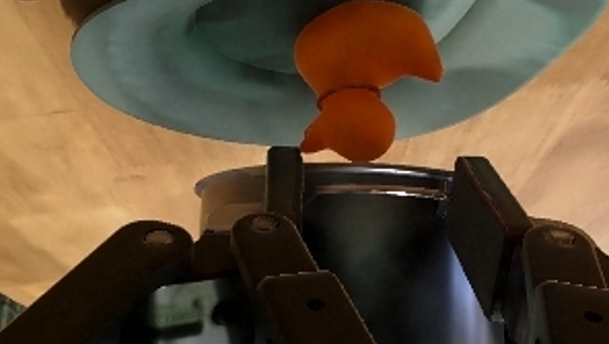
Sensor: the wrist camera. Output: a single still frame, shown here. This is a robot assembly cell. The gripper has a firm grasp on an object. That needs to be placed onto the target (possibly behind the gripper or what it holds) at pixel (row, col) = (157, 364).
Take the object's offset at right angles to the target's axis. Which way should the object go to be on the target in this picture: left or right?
right
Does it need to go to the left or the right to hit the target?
right
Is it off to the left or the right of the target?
left
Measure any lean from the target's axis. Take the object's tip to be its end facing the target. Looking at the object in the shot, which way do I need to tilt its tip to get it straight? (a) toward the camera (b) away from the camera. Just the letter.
b
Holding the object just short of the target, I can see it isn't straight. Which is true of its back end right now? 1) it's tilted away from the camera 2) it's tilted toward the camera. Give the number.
1
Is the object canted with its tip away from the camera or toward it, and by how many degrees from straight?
Tip toward the camera, 9°
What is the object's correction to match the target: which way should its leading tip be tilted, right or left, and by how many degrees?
Left, 9 degrees
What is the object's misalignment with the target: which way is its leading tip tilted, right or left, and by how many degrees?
Right, 9 degrees
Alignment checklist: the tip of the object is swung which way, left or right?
right
